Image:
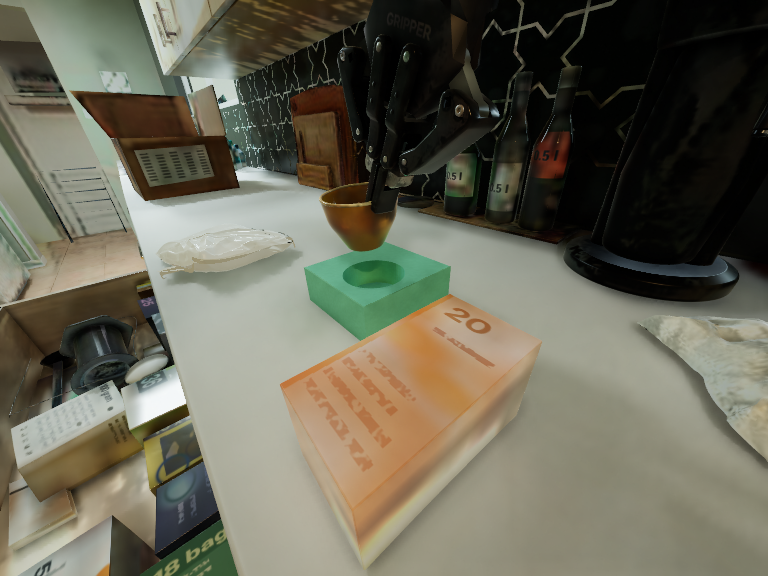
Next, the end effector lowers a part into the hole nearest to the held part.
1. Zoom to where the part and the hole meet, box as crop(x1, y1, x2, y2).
crop(270, 140, 450, 320)
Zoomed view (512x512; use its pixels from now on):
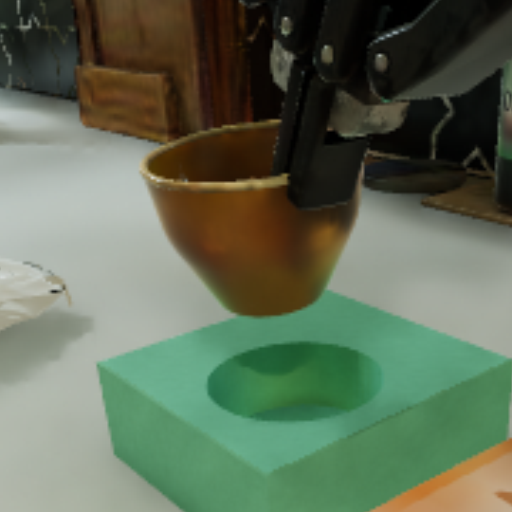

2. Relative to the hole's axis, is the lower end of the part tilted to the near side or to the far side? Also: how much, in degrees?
3° to the far side

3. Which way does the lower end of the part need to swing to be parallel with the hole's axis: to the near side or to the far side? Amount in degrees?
3° to the near side

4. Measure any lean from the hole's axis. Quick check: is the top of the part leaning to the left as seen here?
Yes.

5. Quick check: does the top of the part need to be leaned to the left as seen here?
No.

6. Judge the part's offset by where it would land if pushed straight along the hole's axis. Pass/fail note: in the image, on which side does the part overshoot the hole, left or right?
Left

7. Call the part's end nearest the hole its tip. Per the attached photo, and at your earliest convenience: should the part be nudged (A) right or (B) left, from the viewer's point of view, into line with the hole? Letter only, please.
A

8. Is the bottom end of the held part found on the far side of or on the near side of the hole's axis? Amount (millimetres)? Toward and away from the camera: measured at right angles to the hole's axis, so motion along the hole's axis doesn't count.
Can't tell exactly from this view: somewhere between 7.0 mm to the near side and 3.0 mm to the far side. A closer look or another angle would help.
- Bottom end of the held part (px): x=273, y=296
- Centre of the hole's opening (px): x=295, y=378
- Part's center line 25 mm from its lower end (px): x=263, y=228
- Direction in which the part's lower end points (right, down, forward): [0.10, 0.84, 0.54]
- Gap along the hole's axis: 33.5 mm
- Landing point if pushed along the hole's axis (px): x=279, y=382
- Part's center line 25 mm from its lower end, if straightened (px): x=268, y=226
